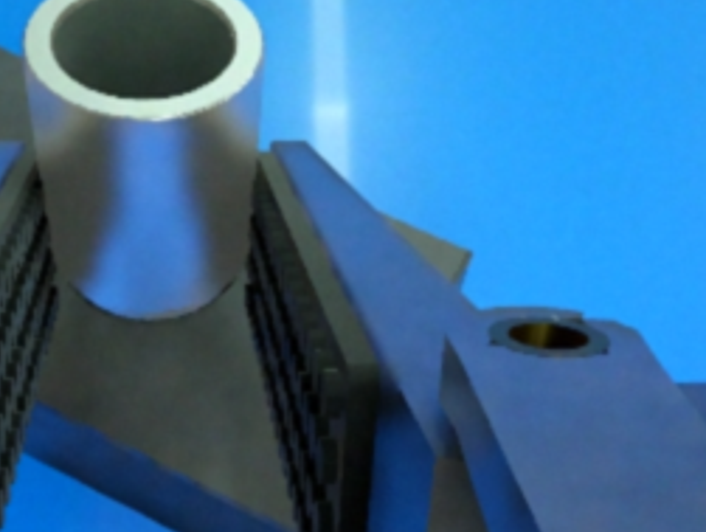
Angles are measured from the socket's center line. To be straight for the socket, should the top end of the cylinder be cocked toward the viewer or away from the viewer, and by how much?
Toward the viewer, 9°
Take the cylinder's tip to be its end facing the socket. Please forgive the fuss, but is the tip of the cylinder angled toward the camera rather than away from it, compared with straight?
Yes
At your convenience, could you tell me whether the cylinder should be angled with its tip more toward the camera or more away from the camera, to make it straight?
Away
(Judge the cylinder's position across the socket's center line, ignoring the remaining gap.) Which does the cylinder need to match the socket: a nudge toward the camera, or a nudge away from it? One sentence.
It needs a nudge away from the camera.
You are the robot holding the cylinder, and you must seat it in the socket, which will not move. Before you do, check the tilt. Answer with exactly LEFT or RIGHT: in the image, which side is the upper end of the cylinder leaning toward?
RIGHT
